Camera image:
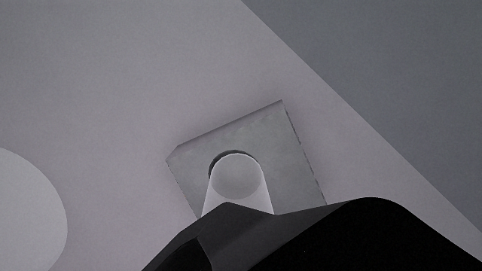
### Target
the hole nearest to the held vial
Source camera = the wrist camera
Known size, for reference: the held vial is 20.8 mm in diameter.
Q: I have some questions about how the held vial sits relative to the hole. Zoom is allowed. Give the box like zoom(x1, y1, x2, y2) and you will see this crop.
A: zoom(170, 120, 280, 230)
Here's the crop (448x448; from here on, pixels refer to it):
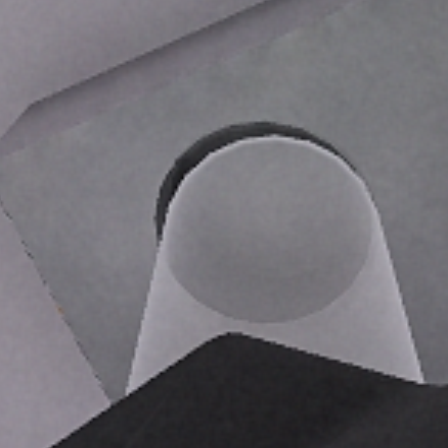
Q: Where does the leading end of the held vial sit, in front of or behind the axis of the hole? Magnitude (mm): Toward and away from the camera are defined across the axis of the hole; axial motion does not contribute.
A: 0 mm
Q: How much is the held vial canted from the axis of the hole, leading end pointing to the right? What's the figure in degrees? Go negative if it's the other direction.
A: -4
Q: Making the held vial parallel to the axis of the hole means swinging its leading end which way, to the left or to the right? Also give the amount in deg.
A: 4 degrees right
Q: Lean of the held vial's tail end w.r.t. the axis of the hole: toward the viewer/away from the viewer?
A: Toward
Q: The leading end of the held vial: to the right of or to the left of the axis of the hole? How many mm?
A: 1 mm right
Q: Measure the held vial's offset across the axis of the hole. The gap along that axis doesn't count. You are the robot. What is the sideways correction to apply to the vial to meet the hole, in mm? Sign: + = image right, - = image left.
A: -1 mm
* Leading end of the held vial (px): (272, 234)
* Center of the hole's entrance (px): (263, 224)
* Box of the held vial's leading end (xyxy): [165, 132, 378, 333]
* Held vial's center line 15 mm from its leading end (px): (273, 293)
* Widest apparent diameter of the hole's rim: 217 px
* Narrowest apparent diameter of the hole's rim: 199 px
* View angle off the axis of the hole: 23 degrees
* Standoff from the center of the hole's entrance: 2 mm
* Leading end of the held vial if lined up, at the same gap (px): (261, 232)
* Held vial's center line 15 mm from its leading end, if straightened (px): (259, 302)
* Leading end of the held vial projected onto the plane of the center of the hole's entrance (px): (273, 227)
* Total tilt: 6 degrees
